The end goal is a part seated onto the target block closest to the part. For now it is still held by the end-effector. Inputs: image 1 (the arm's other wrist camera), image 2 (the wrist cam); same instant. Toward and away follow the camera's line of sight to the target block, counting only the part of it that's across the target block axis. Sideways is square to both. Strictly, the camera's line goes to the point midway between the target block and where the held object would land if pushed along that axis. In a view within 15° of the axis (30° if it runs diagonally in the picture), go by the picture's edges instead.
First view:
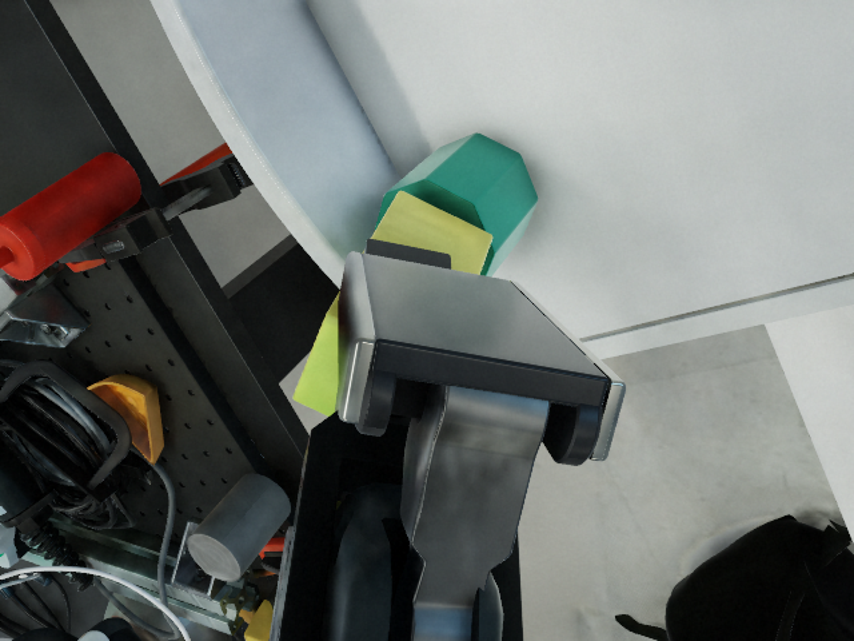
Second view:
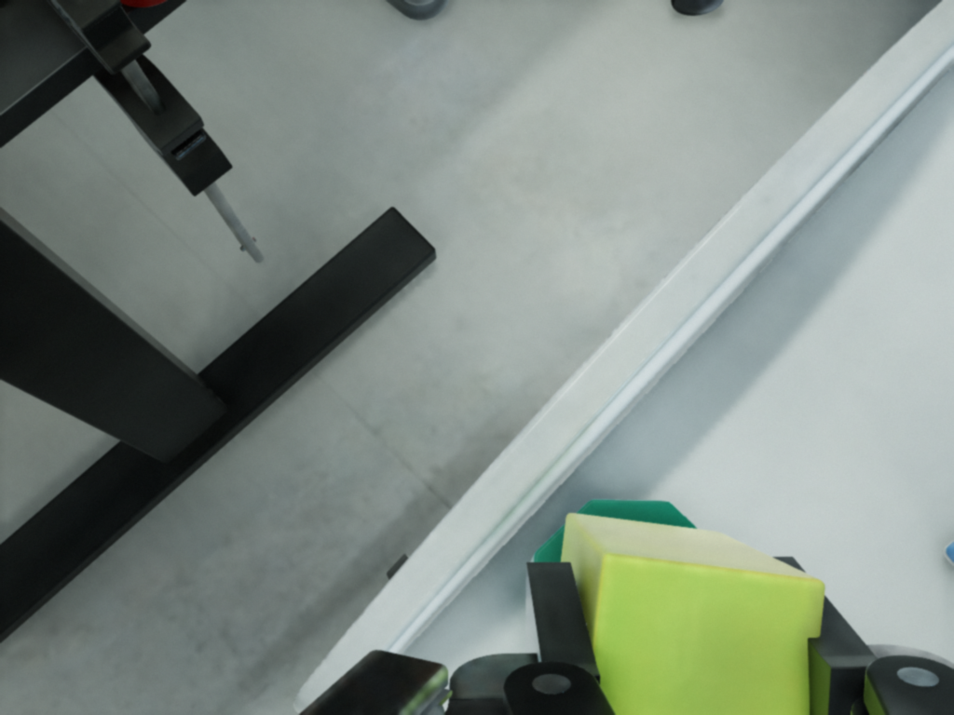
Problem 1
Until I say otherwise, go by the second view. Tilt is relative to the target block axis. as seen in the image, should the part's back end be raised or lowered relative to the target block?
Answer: it should be raised.
